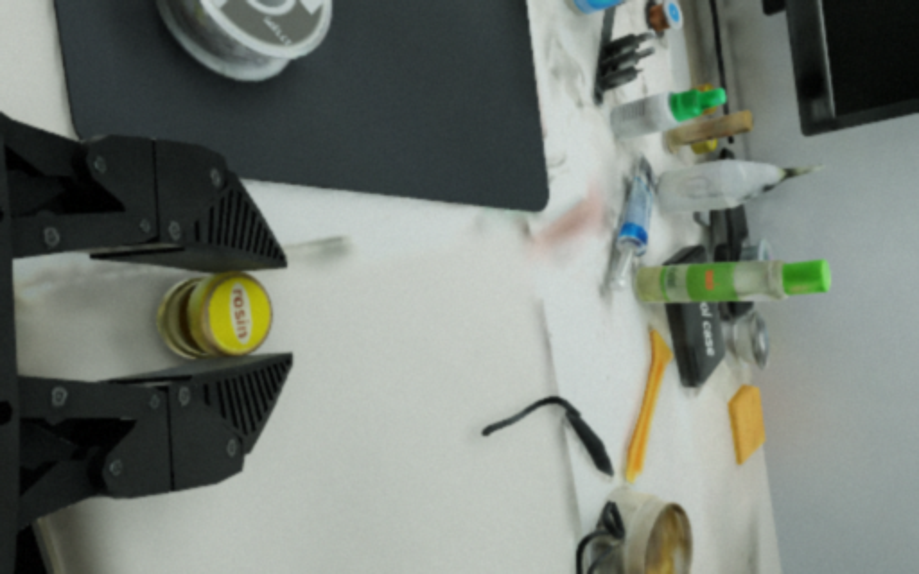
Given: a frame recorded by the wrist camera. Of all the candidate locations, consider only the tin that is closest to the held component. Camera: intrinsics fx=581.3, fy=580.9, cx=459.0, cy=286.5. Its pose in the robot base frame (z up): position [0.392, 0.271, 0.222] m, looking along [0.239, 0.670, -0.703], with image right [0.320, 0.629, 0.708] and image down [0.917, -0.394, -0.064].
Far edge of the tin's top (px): [250, 314]
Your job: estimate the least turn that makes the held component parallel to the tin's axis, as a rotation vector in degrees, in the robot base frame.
[13, -4, 0]
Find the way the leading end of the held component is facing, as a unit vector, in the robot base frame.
[-0.08, -0.22, -0.97]
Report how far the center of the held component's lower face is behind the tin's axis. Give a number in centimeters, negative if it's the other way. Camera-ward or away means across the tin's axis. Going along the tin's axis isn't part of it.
0.2
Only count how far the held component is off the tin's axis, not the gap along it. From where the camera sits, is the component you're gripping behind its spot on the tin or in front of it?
Behind
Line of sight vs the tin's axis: 22.3°
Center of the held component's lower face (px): [225, 314]
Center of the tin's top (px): [214, 317]
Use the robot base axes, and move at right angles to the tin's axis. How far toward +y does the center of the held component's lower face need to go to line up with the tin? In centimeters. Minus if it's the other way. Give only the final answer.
-0.2
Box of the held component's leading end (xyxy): [186, 272, 260, 357]
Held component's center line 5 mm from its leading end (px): [234, 313]
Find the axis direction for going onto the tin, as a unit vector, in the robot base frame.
[0.00, 0.00, -1.00]
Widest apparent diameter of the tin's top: 76 px
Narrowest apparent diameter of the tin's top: 74 px
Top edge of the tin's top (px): [212, 279]
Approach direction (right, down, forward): [-0.71, 0.06, 0.70]
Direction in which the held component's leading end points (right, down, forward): [-0.85, 0.08, 0.52]
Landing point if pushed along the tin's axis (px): [220, 315]
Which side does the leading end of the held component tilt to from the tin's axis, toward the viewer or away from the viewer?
Toward
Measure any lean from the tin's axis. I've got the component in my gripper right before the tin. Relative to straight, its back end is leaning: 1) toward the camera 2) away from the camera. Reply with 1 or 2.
2
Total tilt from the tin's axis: 13.5°
